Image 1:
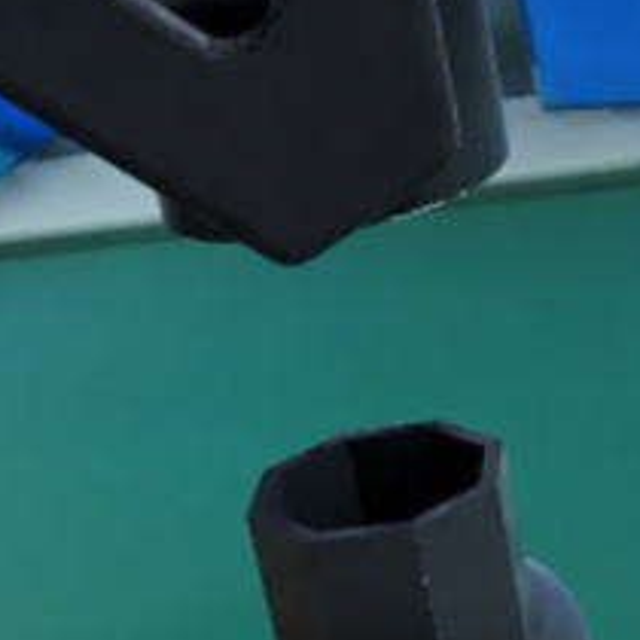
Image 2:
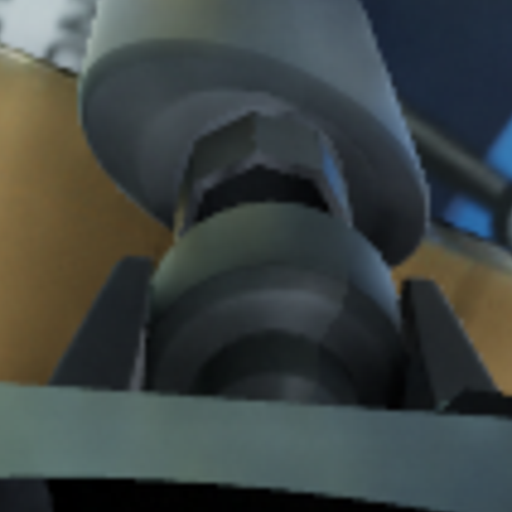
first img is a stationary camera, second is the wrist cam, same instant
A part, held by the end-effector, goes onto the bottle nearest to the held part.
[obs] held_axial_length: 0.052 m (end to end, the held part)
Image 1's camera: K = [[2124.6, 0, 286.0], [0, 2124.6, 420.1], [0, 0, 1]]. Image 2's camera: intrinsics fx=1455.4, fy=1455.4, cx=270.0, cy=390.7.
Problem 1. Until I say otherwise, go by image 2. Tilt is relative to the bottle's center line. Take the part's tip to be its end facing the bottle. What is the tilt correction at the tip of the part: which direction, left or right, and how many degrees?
Left, 2°
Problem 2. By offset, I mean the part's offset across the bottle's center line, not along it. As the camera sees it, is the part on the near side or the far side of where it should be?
the near side
